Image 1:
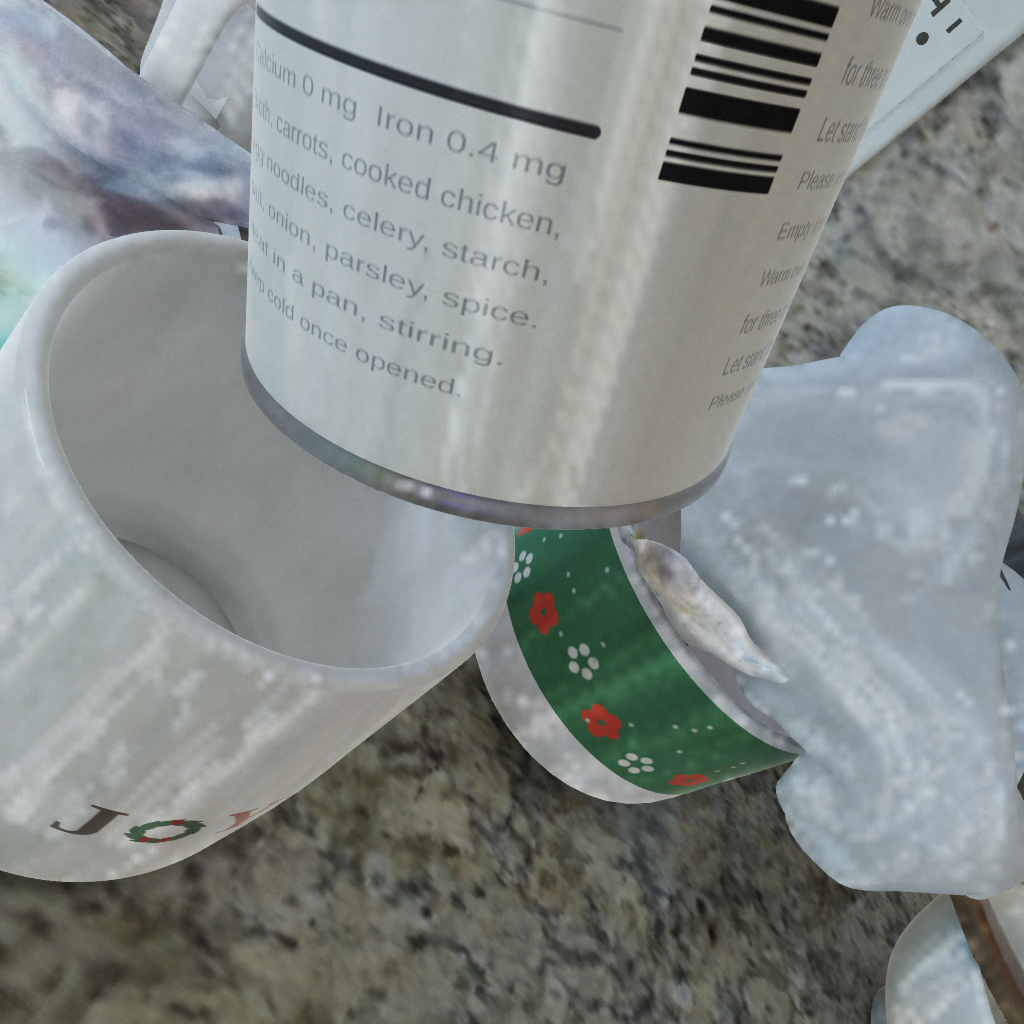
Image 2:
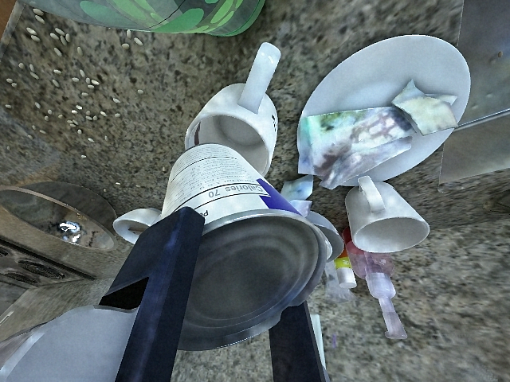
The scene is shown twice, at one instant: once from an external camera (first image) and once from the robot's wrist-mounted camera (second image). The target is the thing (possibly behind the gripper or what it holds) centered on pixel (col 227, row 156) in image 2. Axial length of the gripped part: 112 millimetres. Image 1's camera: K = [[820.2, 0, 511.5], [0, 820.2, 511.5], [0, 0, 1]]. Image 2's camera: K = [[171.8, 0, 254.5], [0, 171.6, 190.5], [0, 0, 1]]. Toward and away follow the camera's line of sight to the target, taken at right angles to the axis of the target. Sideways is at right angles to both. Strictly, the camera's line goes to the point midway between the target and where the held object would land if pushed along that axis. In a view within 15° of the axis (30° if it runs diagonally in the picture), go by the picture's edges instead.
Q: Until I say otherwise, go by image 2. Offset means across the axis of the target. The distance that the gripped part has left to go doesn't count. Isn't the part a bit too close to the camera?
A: No

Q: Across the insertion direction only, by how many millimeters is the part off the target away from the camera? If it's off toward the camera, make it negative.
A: +14.3 mm

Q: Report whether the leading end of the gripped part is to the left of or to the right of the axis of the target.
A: Left

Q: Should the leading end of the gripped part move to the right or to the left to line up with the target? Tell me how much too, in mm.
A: 2.0 mm right

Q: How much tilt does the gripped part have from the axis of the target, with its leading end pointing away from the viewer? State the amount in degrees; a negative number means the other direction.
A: 26

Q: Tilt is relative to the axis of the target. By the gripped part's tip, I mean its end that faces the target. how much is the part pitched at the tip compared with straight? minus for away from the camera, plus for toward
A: -26°

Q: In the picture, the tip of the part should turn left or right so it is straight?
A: right

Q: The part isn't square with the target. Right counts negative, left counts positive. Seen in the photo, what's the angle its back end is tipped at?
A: -16°
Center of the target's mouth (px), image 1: (318,437)
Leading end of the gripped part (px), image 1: (493,381)
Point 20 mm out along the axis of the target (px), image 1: (386,365)
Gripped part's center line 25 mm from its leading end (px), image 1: (529,221)
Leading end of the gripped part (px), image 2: (212,182)
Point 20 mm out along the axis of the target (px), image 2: (222,168)
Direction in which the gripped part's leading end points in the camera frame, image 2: [-0.33, -0.43, 0.84]
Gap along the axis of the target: 28.2 mm
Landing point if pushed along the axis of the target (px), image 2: (220,166)
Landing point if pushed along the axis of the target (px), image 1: (390,476)
